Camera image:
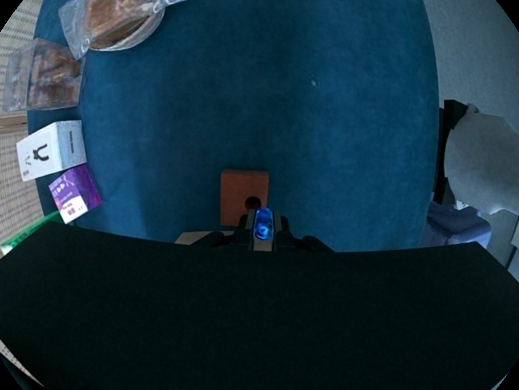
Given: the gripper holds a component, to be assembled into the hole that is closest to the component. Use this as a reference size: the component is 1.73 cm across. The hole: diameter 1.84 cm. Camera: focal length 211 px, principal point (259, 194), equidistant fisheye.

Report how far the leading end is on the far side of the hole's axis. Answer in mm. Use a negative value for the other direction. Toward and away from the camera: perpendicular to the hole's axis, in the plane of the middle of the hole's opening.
+3.2
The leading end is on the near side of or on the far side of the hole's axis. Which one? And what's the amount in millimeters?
3.2 mm to the far side
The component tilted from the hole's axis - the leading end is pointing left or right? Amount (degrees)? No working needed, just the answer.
3.8° right
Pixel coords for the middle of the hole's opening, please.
(252, 204)
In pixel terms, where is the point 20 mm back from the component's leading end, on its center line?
(263, 222)
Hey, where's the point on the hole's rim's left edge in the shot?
(244, 205)
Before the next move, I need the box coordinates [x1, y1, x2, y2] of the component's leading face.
[255, 207, 272, 223]
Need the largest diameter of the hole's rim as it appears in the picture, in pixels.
17
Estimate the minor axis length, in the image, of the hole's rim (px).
16
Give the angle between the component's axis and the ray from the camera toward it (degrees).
20.0
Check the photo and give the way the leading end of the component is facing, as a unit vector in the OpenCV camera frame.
[0.04, -0.25, 0.97]
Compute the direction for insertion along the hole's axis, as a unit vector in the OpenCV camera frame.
[-0.04, -0.31, 0.95]
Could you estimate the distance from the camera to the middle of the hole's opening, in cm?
23.2 cm
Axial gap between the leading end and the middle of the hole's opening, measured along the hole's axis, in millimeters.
Unclear at this size: roughly 11 to 35 mm. A closer look would help.
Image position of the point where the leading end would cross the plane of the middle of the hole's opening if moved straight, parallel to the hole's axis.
(262, 206)
